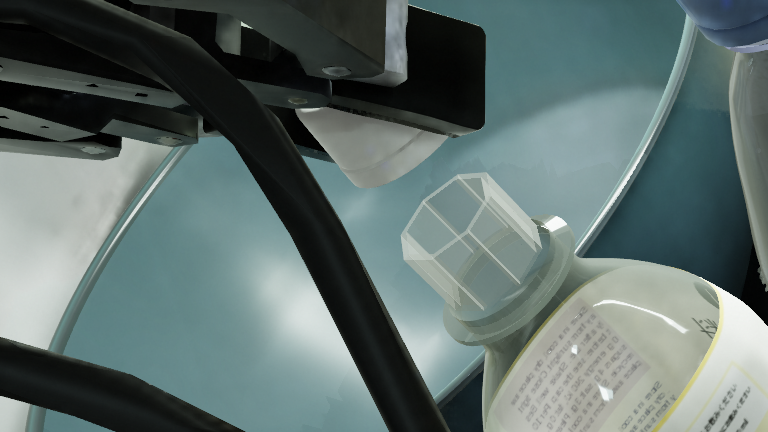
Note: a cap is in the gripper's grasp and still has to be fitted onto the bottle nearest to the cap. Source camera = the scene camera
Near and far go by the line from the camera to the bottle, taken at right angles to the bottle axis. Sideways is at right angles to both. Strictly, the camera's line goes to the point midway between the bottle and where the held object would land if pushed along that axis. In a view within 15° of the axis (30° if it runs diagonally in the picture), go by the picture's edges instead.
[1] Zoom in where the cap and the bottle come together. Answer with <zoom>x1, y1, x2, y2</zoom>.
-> <zoom>330, 40, 590, 300</zoom>
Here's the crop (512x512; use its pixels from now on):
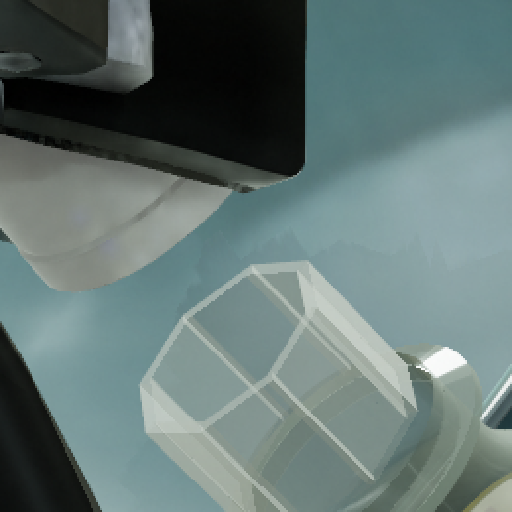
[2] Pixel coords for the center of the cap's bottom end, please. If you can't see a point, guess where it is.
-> (156, 190)
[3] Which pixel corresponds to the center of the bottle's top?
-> (225, 346)
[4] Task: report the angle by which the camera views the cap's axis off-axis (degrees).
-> 68°
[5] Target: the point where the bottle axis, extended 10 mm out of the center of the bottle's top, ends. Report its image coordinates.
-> (163, 283)
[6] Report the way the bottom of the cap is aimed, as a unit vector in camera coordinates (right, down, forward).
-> [0.61, 0.69, 0.39]
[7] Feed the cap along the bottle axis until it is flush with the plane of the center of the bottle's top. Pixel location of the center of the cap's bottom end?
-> (248, 286)
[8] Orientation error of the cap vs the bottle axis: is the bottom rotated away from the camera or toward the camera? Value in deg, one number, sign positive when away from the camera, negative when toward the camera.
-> -3
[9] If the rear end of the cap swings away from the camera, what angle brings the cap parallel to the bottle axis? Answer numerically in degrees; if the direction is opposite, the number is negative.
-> -3
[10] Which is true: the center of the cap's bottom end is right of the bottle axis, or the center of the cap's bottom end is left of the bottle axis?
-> Right
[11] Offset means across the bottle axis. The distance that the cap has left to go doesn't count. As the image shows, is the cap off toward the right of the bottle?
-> Yes
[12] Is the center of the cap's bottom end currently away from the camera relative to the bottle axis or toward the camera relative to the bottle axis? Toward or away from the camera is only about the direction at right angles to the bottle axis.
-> Away
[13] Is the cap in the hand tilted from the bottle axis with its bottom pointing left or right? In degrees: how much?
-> Left, 3°
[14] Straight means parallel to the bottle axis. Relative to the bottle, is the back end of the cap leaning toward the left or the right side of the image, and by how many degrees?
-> Toward the right side, 3 degrees
